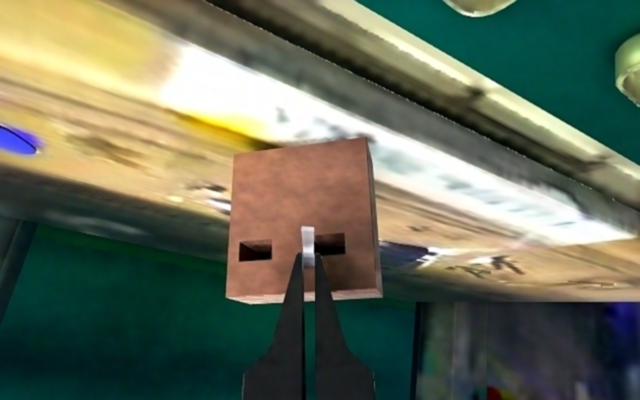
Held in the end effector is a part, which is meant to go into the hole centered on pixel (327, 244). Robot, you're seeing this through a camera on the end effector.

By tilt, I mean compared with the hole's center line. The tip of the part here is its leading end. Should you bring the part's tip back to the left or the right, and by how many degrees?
The right, 13°

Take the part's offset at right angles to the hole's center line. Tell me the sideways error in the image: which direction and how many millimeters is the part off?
Left, 4.7 mm

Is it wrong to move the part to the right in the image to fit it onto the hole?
No

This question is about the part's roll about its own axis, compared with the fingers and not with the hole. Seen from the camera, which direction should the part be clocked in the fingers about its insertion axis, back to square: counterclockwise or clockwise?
counterclockwise

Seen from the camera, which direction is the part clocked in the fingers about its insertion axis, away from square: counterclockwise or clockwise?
clockwise

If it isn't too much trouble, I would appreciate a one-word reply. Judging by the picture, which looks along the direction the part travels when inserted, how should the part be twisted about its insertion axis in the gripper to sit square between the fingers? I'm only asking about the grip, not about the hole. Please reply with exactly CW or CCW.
CCW

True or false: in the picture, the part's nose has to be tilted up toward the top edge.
True

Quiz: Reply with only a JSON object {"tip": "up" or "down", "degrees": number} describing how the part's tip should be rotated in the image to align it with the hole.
{"tip": "up", "degrees": 5}

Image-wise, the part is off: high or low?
Low

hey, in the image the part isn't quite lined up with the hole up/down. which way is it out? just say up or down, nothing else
down

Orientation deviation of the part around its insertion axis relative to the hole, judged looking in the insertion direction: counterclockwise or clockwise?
clockwise

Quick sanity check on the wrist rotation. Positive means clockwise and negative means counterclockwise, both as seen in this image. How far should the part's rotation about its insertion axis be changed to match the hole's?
-5°
